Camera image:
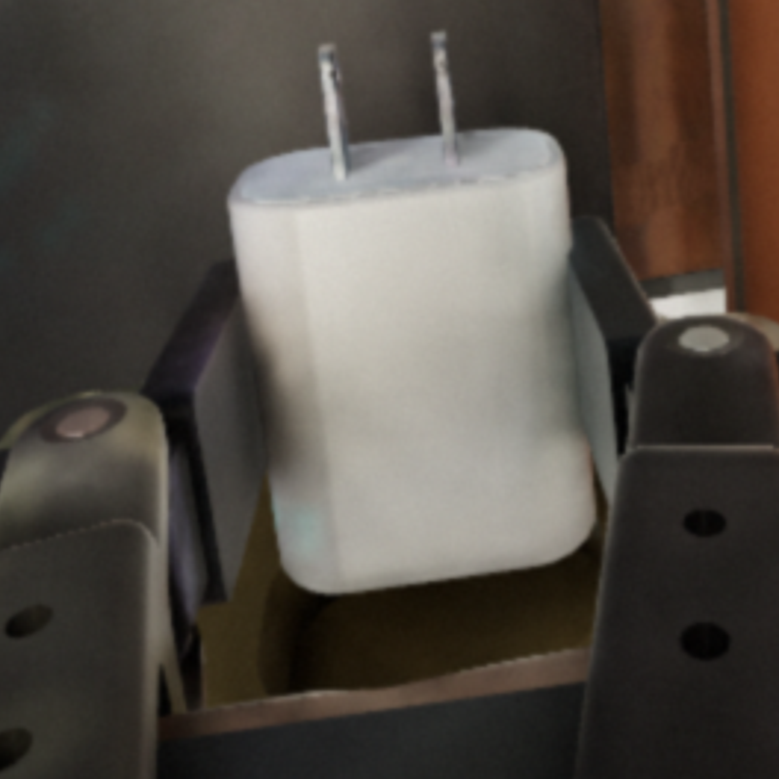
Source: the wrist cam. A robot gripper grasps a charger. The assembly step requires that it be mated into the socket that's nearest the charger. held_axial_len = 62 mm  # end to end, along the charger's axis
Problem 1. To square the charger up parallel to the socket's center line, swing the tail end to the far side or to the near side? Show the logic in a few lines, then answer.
If it were straight, the charger would be seen about 48° from end-on
It's seen about 56° from end-on
Its tail end leans 56 - 48 = 8° to the far side, so its leading end points to the near side
Answer: near side

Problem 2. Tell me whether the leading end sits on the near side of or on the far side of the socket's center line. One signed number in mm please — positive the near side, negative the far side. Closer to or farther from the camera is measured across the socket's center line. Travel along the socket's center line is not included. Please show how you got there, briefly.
Leading end at (440, 520), socket at (433, 585)
Gap along the axis ≈ 4.3 mm
Pushed straight in, it lands at (447, 546)
Its miss has a component of 31.8 px to the far side
Scale that way ≈ 6.08 px/mm
Offset = 31.8 / 6.08 = 5.2 mm
Answer: -5.2

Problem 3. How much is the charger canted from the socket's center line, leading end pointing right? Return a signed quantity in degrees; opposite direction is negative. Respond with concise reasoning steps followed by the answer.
Leading end at (440, 520)
50 mm back along its center line: (395, 138)
If it were straight, that would be at (340, 170)
The difference has a component of 63.5 px right
At about 8.89 px/mm, that's 63.5 / 8.89 = 7.1 mm
Its tail end leans asin(7.1 / 50) = 8° that way, so its leading end points left
Answer: -8

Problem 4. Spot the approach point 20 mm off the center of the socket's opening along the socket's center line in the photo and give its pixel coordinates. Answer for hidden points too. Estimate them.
(395, 455)

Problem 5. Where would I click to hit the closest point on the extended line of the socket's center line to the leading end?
(426, 558)
